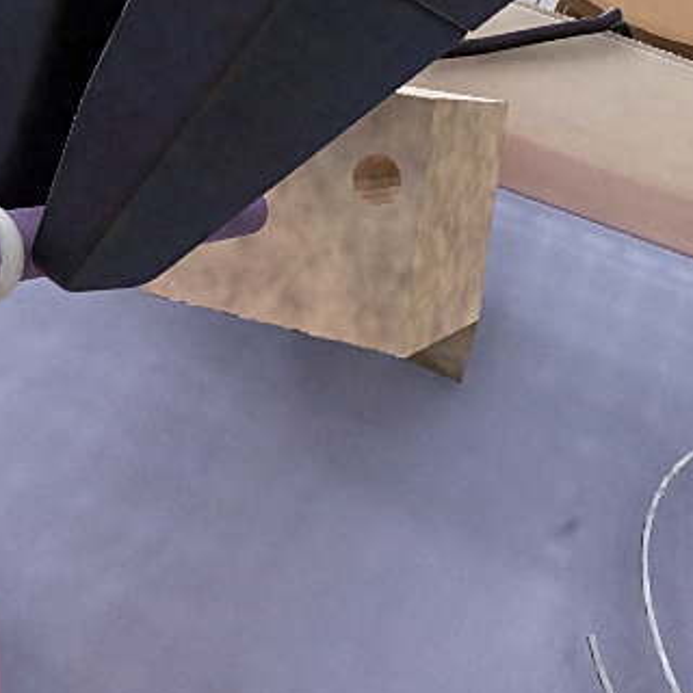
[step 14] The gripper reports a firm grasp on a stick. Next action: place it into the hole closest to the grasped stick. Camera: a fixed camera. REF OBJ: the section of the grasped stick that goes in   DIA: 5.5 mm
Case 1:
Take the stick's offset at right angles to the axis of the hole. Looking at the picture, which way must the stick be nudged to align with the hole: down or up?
Up
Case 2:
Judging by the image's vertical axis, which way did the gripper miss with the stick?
Down
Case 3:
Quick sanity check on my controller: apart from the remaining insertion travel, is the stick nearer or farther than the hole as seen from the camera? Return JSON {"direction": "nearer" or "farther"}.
{"direction": "farther"}
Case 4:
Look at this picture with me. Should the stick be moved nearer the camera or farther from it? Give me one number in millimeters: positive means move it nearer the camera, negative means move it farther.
+1 mm
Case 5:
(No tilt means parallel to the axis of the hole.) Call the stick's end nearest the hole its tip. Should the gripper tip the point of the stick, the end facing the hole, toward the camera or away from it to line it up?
Away from it
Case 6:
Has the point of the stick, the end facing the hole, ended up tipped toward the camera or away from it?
Toward the camera
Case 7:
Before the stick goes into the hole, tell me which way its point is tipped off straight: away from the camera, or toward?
Toward
